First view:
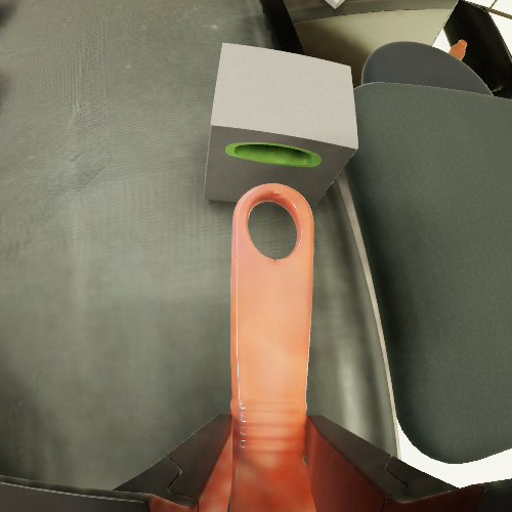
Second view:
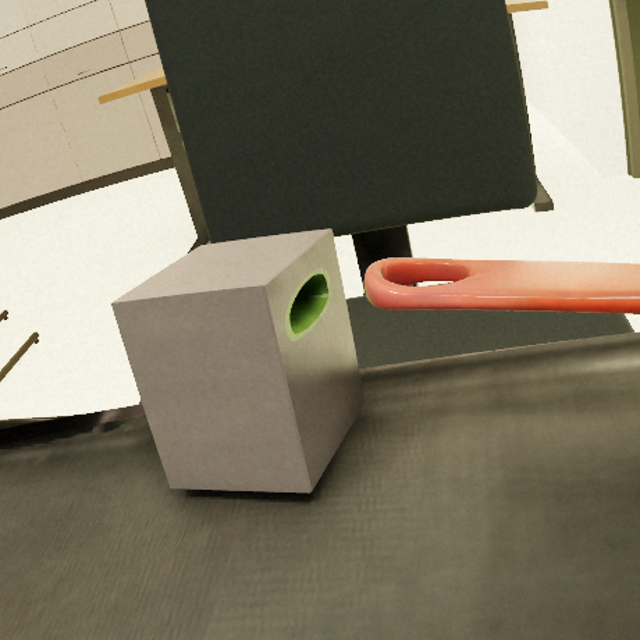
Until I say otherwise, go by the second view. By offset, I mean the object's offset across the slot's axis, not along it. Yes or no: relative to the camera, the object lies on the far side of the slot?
No

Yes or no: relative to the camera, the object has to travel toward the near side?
No

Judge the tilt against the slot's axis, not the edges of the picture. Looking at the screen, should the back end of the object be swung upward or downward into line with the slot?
upward

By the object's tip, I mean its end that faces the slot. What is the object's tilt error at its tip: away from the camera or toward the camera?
The tip is off by 5.1° toward the camera.

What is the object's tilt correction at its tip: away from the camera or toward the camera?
The tip needs 5.1° away from the camera.

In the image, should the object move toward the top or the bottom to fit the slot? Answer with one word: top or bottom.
bottom

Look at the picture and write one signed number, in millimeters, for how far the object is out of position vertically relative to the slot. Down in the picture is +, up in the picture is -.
-3 mm
